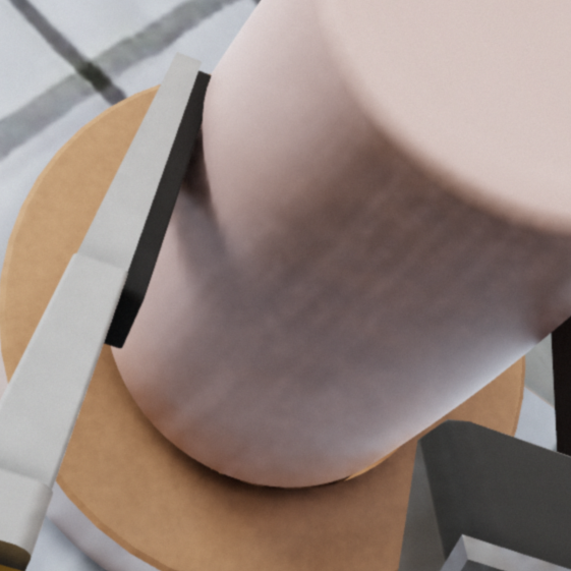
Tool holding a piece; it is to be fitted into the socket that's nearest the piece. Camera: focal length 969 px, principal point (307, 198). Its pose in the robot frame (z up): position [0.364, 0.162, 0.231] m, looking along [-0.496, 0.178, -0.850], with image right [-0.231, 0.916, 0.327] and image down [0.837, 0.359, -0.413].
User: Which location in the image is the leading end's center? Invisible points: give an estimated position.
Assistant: (280, 309)

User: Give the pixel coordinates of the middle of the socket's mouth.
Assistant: (285, 306)

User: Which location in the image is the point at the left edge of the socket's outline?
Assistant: (106, 285)

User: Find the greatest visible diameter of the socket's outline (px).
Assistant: 357 px

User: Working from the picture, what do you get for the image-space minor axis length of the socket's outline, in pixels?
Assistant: 321 px

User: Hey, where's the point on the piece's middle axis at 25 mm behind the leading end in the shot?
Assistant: (318, 266)

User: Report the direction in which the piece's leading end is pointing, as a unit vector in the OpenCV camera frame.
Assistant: [-0.32, 0.43, 0.84]

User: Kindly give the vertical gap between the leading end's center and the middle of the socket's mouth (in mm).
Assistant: 5.6 mm

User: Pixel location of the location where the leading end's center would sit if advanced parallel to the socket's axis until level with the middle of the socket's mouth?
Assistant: (272, 317)

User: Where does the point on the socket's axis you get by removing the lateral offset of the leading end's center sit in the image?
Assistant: (293, 298)

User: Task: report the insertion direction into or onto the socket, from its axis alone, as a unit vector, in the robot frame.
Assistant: [0.00, 0.00, -1.00]

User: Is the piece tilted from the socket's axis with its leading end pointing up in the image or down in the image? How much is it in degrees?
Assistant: down, 1°

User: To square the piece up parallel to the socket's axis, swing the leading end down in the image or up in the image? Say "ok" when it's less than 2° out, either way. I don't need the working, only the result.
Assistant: ok

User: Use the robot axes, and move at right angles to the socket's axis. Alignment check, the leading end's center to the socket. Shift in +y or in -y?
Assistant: +y

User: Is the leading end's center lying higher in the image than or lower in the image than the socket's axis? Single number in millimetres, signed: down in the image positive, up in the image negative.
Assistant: 2.9

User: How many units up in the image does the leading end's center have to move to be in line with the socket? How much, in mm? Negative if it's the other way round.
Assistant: 2.9

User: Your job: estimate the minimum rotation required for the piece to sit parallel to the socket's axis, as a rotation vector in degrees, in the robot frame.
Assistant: [-1, 1, 0]

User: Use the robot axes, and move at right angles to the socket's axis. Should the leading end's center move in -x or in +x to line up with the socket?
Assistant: -x

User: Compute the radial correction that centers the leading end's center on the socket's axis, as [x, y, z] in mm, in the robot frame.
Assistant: [-3.6, 2.1, 0.0]

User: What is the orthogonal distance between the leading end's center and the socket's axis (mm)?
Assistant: 4.1 mm
